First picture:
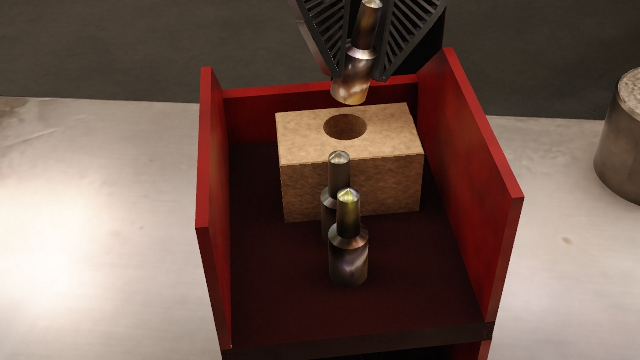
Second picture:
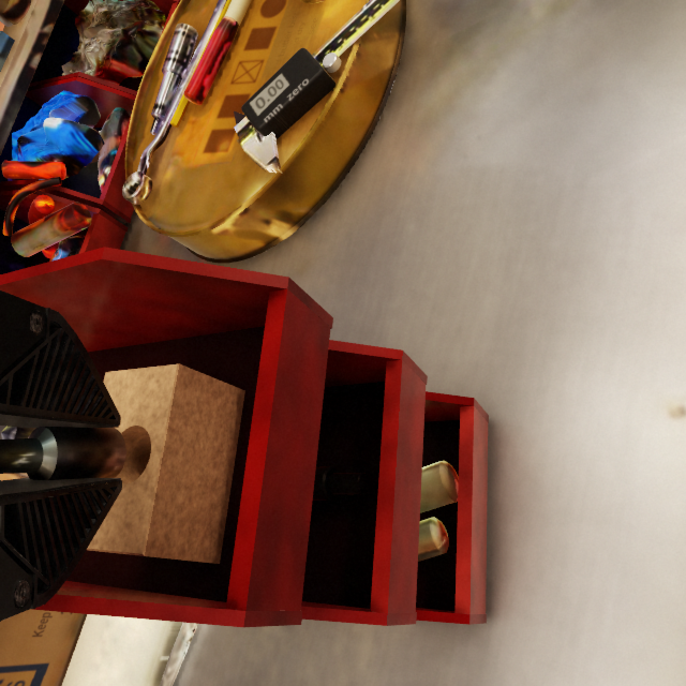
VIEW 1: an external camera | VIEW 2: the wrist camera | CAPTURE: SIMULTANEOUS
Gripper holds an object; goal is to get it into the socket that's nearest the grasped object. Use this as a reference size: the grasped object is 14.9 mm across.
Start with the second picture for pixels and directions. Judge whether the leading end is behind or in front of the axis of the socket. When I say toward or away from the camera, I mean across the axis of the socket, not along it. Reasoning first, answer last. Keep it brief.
The second picture: leading end at (109, 453), socket at (130, 454)
The first picture: leading end at (347, 93), socket at (345, 126)
Let g be the gap along the axis, d the offset away from the second picture's camera, and s the offset downward in the second picture
s ≈ 1.0 mm
In the second picture it looks 5.7 mm out along the axis: 0.78 g + 0.63 d = 5.7
In the first picture it looks 13.5 mm out along the axis: 0.8 g - 0.61 d - 0.02 s = 13.5
Solving: g = 12.2 mm, d = -6.1 mm
Final answer: In front

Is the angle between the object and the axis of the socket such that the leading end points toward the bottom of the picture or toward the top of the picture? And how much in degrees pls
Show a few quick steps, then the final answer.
Leading end at (109, 453)
30 mm back along its center line: (10, 456)
If it were straight, that would be at (14, 430)
The difference has a component of 26.5 px toward the bottom of the picture
At about 4.07 px/mm, that's 26.5 / 4.07 = 6.5 mm
Its rear end leans asin(6.5 / 30) = 13° that way, so its leading end points toward the top of the picture
Final answer: Up, 13°

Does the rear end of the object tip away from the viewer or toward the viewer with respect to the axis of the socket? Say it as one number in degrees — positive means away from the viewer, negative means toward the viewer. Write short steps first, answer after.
If it were straight, the object would be seen about 53° from end-on
It's seen about 52° from end-on
Its rear end leans 53 - 52 = 1° toward the viewer, so its leading end points away from the viewer
Final answer: -1

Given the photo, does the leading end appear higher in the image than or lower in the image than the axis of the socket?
Lower
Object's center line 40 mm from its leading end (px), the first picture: (371, 6)
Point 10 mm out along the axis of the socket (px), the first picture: (345, 107)
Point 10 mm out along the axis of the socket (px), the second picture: (103, 448)
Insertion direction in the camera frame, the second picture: [0.54, 0.32, 0.78]
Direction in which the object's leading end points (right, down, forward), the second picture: [0.56, 0.10, 0.82]
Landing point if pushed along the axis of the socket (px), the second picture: (141, 460)
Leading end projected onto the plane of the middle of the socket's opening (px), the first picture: (347, 117)
